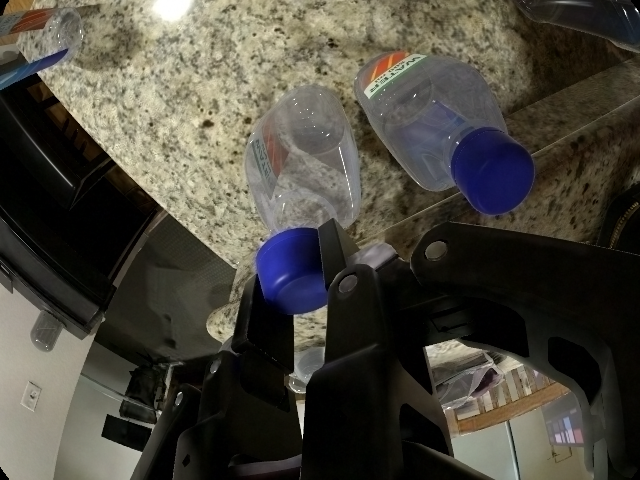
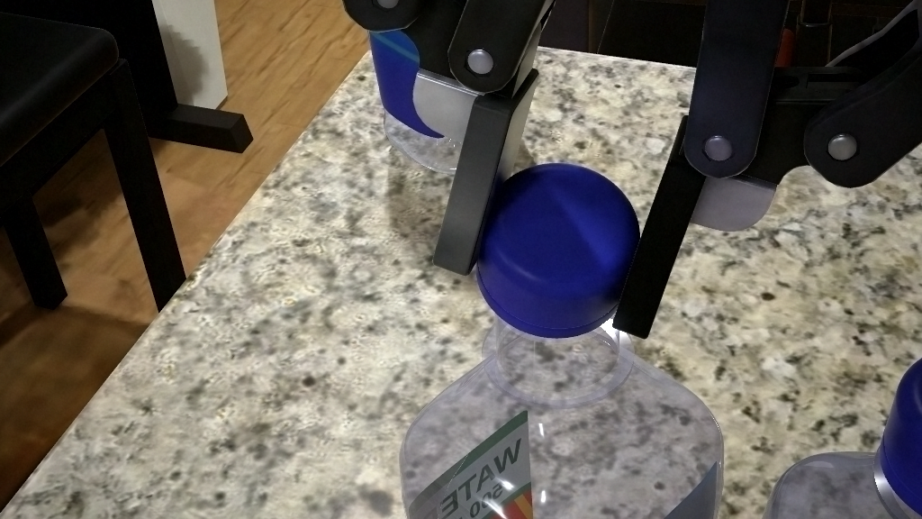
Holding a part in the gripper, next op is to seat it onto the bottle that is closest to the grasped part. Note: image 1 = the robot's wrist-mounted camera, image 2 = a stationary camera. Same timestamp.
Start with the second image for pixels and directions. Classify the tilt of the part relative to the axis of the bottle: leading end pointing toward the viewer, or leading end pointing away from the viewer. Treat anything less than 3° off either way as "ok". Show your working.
Leading end at (551, 270)
10 mm back along its center line: (558, 244)
If it were straight, that would be at (551, 232)
The difference has a component of 10.0 px toward the viewer
At about 3.29 px/mm, that's 10.0 / 3.29 = 3.0 mm
Its back end leans asin(3.0 / 10) = 17° that way, so its leading end points away from the viewer
=> Away
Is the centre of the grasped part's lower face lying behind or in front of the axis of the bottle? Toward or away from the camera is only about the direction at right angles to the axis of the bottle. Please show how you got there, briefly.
The second image: leading end at (551, 270), bottle at (557, 299)
The first image: leading end at (294, 256), bottle at (299, 244)
Let g be the gap along the axis, d the offset away from the second image's camera, and s the offset to the right in the second image
s ≈ -1.1 mm
In the second image it looks 5.8 mm out along the axis: 0.74 g + 0.68 d = 5.8
In the first image it looks 5.0 mm out along the axis: 0.68 g - 0.39 d - 0.62 s = 5.0
Solving: g = 6.9 mm, d = 1.0 mm
=> Behind
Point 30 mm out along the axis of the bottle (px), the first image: (294, 306)
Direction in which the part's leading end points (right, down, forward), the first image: [-0.32, -0.69, 0.65]
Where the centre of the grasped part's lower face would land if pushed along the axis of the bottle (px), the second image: (551, 296)
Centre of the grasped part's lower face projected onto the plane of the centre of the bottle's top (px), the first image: (295, 244)
